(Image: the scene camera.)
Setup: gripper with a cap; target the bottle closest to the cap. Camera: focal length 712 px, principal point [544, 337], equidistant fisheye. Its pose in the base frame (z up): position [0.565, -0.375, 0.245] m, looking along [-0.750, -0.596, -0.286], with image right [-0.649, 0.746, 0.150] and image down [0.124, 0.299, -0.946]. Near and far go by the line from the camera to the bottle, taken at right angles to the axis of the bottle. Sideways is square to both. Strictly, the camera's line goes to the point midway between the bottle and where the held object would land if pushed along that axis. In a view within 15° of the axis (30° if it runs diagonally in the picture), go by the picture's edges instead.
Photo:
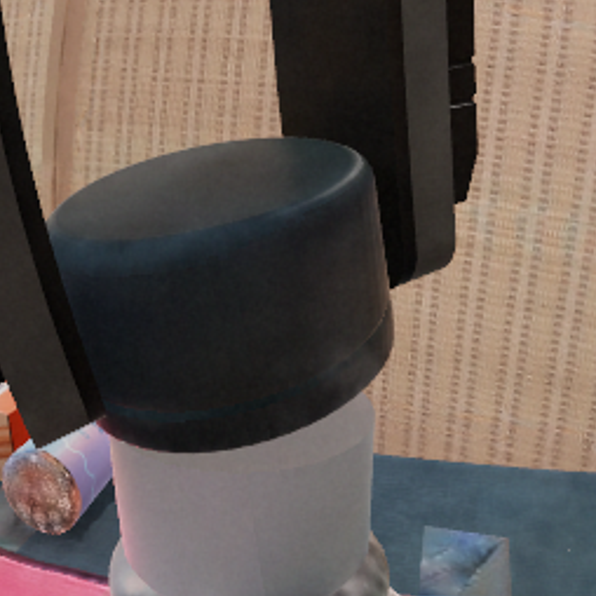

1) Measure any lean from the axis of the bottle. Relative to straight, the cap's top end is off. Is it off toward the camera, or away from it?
toward
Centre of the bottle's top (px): [241, 405]
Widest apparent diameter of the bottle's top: 266 px
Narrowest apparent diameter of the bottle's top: 116 px
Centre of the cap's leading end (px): [236, 353]
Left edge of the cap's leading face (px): [87, 381]
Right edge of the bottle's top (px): [374, 405]
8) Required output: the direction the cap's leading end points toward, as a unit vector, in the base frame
[-0.27, -0.05, -0.96]
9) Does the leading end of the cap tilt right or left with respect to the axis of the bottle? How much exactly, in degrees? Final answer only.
12.6° right
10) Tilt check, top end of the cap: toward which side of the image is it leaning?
Left
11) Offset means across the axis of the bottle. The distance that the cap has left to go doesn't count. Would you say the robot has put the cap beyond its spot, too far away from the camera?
Yes
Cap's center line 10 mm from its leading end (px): [216, 259]
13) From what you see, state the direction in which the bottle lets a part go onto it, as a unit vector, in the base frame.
[0.00, 0.00, -1.00]
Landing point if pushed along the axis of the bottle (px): [236, 399]
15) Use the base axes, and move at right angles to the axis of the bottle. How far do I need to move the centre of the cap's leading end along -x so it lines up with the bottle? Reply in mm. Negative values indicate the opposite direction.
-0.2
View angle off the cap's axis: 61.2°
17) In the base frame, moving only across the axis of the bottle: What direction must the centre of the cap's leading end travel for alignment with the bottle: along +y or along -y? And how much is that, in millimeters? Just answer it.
1.5 mm +y
